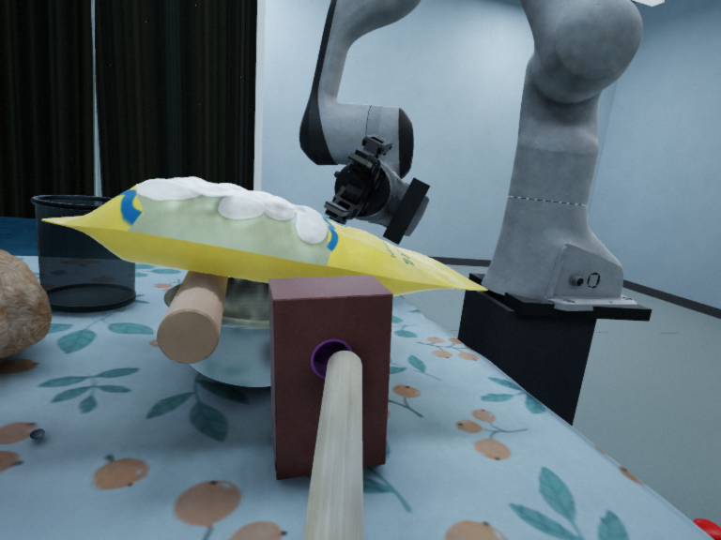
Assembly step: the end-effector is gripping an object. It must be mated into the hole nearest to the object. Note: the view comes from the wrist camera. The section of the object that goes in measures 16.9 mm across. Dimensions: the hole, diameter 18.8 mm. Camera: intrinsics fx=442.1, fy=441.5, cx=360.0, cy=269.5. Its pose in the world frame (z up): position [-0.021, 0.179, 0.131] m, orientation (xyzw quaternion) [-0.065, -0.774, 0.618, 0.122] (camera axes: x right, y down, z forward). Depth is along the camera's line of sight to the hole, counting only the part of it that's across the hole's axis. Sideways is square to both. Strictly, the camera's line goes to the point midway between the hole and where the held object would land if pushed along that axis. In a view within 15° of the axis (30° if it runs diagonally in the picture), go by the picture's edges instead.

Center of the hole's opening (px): (332, 359)

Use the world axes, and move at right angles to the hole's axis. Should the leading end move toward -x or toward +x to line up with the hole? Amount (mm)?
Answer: +x, 5 mm
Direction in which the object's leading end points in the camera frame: [0.00, -0.29, 0.96]
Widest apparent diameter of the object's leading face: 35 px
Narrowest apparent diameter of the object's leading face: 31 px
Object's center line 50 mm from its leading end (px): (340, 431)

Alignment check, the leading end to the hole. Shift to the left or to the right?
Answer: Left

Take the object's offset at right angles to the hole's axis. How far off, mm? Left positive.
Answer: -4 mm

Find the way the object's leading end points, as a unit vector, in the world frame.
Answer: [-0.24, -0.97, 0.08]
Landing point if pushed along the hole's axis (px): (342, 361)

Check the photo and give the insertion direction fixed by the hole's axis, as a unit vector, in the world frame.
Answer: [0.00, -1.00, 0.00]

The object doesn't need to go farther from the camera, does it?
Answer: No, it doesn't.

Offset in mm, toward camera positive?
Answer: -4 mm
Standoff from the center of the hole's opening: 4 mm

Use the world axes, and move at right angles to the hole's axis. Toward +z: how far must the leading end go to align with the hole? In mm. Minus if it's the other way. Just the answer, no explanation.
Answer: +1
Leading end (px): (344, 365)
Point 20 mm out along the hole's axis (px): (340, 378)
